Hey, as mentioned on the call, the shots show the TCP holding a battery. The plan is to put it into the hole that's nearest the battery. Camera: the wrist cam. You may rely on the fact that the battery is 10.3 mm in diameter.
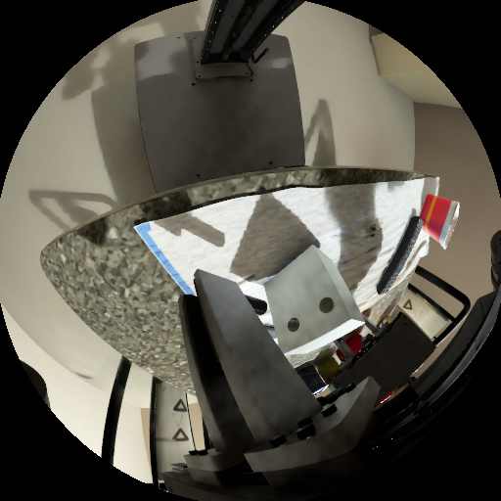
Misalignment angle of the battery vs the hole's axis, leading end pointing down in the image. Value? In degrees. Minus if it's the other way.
0.5
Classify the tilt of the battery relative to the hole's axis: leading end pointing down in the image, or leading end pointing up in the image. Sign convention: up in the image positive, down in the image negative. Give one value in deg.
-0.5
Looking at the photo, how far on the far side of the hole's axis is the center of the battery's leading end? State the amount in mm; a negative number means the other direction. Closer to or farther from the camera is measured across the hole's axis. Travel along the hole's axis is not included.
4.4
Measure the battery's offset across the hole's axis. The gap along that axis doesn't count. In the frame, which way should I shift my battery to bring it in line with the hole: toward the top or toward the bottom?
bottom
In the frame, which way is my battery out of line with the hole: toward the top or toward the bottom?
top
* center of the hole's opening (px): (293, 324)
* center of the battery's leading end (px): (262, 308)
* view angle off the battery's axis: 47.5°
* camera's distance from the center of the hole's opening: 14.0 cm
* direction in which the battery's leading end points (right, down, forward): [0.75, 0.40, 0.53]
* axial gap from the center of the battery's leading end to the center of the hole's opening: 31.3 mm
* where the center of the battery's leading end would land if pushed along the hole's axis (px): (291, 314)
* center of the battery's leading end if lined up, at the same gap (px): (264, 319)
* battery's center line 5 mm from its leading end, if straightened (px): (257, 306)
